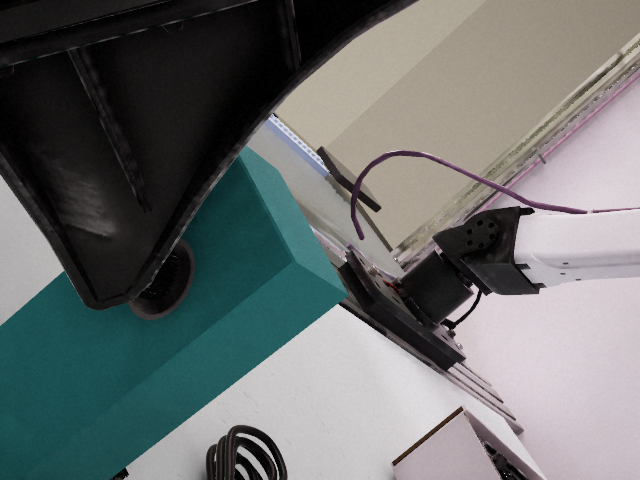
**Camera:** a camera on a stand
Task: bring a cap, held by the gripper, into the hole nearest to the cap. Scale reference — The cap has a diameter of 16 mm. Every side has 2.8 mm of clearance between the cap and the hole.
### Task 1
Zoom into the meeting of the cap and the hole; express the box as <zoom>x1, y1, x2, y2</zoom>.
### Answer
<zoom>100, 210, 230, 340</zoom>
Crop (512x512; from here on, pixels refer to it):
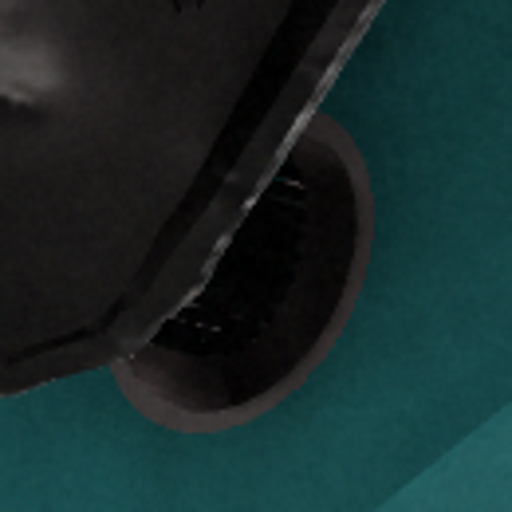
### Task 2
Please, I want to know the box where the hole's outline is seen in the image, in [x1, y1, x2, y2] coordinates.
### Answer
[118, 119, 355, 411]
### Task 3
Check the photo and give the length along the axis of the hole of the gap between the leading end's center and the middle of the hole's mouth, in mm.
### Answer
2
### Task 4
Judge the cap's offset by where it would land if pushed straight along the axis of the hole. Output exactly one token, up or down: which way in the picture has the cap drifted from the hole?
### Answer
up
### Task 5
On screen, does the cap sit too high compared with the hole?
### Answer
Yes
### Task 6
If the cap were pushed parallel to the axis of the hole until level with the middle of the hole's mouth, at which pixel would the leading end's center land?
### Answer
[255, 255]
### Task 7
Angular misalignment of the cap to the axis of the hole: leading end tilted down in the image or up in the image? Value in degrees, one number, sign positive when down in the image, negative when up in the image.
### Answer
-8.7
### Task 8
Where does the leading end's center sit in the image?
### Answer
[238, 247]
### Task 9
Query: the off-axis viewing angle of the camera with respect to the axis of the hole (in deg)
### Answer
46.8
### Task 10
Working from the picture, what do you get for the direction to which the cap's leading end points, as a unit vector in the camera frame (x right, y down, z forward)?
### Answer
[0.66, 0.25, 0.71]
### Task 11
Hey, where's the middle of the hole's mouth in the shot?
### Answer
[234, 263]
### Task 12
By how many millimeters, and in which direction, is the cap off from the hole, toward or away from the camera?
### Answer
2 mm toward the camera
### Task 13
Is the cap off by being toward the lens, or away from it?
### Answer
Toward the lens, 2 mm.
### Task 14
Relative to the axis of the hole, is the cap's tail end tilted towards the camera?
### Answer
No
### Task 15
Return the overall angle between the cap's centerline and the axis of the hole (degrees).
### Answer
11.4
